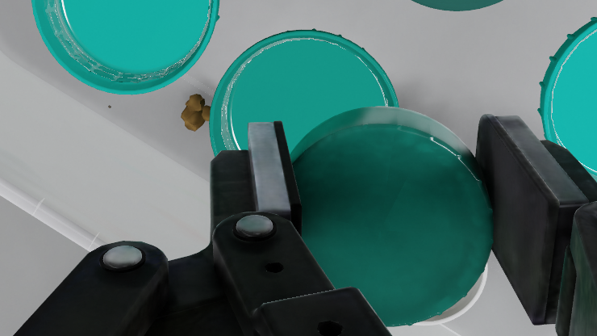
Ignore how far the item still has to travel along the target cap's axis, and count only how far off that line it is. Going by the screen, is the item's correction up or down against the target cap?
The correction is up on the screen.

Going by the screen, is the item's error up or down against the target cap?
The error is down on the screen.

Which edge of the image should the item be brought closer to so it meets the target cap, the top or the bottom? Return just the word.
top

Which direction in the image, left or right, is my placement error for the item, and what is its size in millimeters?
Right, 16.6 mm

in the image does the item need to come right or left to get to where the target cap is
left

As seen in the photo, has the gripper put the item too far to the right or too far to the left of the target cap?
It has put it too far to the right.

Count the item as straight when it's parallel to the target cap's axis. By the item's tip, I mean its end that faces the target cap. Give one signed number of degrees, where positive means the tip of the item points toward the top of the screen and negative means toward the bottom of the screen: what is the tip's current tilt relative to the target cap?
5

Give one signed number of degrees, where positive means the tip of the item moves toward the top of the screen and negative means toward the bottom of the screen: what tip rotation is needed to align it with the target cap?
-5
